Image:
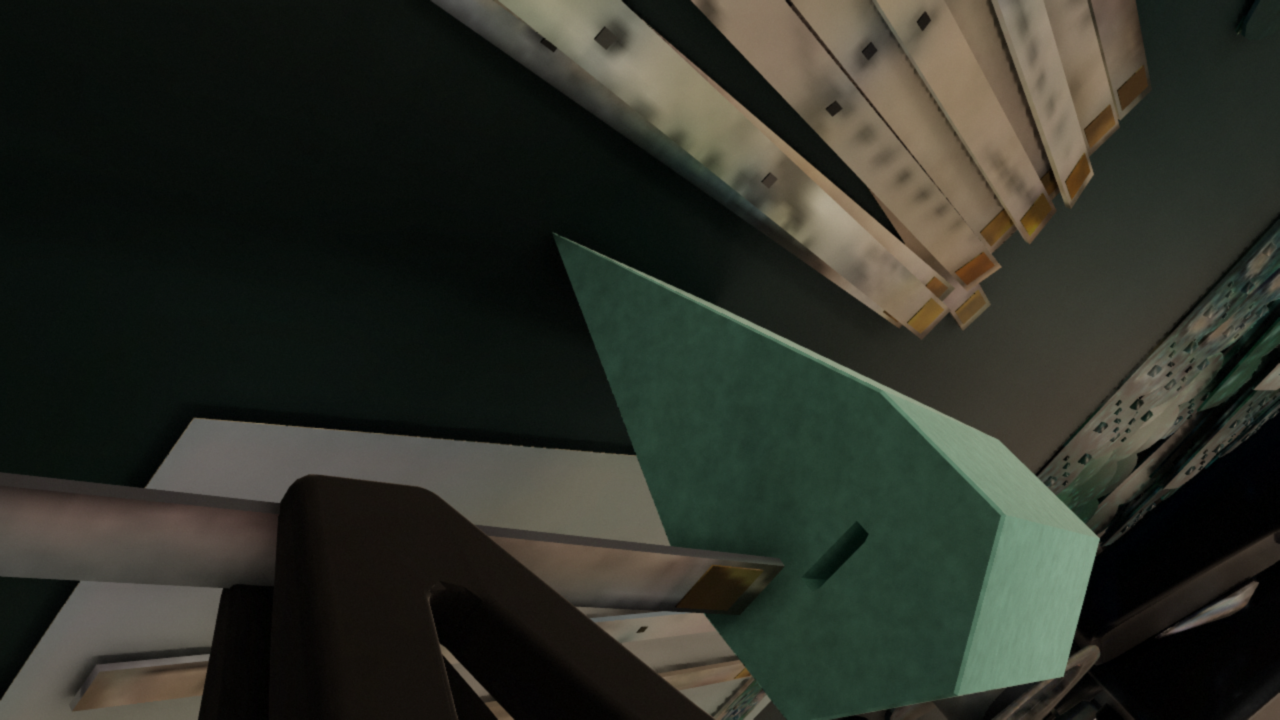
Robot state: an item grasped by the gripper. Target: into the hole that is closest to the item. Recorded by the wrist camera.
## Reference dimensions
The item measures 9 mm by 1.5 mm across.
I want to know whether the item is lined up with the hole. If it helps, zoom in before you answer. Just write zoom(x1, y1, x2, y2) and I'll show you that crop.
zoom(520, 320, 920, 720)
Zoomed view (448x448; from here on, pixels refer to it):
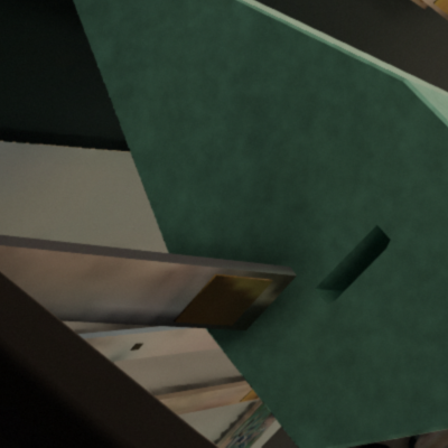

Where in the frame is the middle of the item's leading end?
x=268, y=298

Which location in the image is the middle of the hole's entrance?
x=353, y=265

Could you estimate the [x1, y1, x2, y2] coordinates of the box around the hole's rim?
[314, 224, 392, 306]

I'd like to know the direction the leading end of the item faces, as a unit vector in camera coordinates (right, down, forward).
[0.68, 0.18, 0.72]

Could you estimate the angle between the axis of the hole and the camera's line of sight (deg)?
23

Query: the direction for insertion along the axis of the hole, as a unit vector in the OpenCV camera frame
[0.52, 0.17, 0.84]

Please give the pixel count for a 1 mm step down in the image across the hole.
9.4

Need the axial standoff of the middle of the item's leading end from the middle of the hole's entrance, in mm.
1.8

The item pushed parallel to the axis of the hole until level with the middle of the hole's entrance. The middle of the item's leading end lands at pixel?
x=275, y=299

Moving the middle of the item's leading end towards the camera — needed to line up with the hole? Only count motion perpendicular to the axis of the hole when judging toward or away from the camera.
yes

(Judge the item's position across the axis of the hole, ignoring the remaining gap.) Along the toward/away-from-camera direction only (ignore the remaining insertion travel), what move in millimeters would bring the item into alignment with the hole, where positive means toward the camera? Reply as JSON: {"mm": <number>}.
{"mm": 9.0}

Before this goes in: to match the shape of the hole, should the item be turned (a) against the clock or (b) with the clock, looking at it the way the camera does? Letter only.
a

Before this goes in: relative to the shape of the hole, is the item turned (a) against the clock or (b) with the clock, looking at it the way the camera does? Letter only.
b

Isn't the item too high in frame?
No

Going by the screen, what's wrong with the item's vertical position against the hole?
It's low

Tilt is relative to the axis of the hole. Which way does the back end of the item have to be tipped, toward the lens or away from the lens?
Toward the lens

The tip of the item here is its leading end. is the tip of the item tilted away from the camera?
no

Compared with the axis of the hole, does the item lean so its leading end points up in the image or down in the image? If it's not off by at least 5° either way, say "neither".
neither
